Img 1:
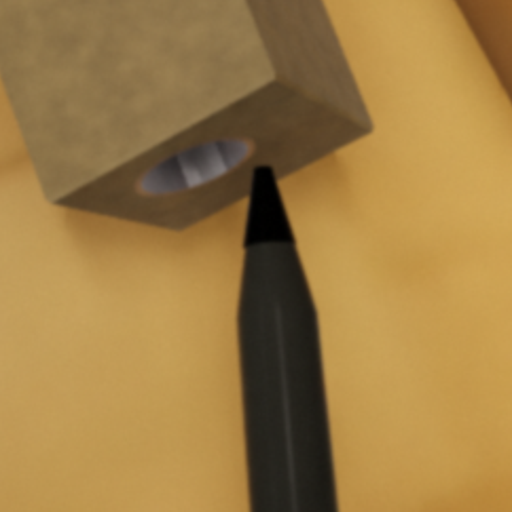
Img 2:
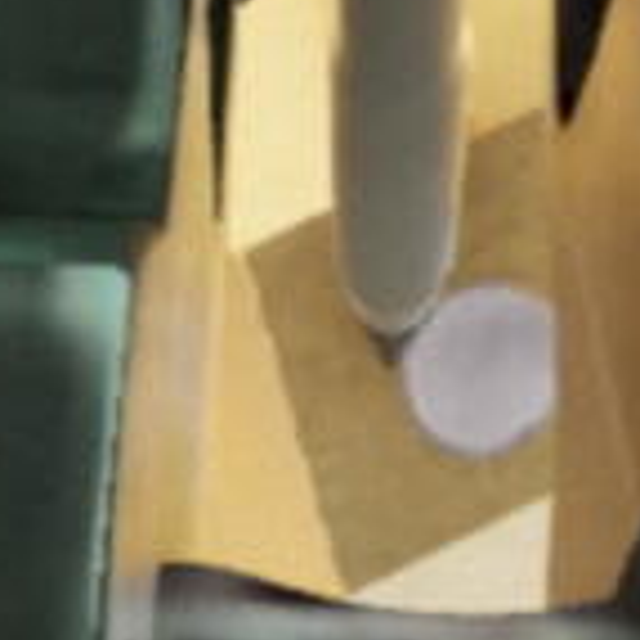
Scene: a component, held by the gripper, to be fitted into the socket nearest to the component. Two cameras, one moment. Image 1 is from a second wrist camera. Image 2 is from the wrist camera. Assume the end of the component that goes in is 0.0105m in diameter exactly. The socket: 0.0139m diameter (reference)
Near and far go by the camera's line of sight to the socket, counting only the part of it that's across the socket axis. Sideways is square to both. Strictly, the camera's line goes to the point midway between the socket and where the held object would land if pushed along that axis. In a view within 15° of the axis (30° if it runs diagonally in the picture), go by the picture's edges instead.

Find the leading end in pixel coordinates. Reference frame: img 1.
(262, 167)
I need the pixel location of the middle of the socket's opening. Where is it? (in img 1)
(195, 167)
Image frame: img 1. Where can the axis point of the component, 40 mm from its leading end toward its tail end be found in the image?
(291, 493)
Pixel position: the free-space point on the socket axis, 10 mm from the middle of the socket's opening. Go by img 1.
(223, 241)
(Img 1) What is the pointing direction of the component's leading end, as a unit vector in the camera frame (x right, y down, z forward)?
[-0.09, -1.00, 0.04]
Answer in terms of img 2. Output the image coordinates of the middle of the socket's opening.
(483, 366)
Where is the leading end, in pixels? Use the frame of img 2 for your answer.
(391, 357)
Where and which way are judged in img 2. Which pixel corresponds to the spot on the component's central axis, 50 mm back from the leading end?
(402, 27)
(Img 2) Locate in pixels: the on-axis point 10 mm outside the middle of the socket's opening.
(456, 319)
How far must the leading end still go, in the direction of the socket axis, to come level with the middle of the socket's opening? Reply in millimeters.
3 mm
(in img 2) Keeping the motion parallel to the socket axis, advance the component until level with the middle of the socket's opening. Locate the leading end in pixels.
(400, 371)
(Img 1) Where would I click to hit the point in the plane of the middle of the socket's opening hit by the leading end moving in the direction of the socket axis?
(253, 145)
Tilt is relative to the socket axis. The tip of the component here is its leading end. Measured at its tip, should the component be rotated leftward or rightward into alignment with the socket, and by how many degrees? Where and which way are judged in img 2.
Rightward, 16°
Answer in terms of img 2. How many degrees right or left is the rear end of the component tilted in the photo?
16° right.
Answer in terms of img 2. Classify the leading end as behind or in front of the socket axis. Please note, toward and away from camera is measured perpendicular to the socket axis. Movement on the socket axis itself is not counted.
behind
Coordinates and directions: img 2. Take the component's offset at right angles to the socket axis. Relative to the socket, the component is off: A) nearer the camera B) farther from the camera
B
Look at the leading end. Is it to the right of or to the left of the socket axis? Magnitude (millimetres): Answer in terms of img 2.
left, 6 mm
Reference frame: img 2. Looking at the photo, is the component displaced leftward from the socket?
Yes
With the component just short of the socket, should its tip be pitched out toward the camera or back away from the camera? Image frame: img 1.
Back away from the camera
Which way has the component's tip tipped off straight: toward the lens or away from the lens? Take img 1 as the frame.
Toward the lens, by 4°.
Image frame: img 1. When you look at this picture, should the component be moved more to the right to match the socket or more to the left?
left
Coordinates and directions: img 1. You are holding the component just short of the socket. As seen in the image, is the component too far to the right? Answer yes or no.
Yes
